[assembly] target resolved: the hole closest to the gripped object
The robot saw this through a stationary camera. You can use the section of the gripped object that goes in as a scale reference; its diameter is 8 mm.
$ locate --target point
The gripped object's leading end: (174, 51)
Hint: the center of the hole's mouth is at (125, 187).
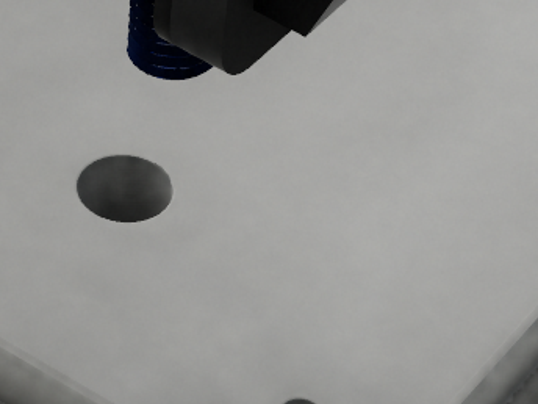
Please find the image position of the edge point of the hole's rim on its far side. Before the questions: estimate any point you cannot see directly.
(127, 155)
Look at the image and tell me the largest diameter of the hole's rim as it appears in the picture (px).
94
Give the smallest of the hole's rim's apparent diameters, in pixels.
65
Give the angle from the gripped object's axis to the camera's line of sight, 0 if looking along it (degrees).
49
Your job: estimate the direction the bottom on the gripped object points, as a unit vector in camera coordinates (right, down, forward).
[-0.10, 0.69, 0.72]
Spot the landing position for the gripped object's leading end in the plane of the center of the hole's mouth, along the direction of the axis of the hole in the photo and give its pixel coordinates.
(155, 262)
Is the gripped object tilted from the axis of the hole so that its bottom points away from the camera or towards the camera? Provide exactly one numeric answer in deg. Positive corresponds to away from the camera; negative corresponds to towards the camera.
0
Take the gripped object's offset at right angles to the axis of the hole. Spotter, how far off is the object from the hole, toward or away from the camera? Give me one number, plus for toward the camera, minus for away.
+9.5 mm
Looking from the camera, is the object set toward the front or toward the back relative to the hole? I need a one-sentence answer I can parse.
It is set toward the front.
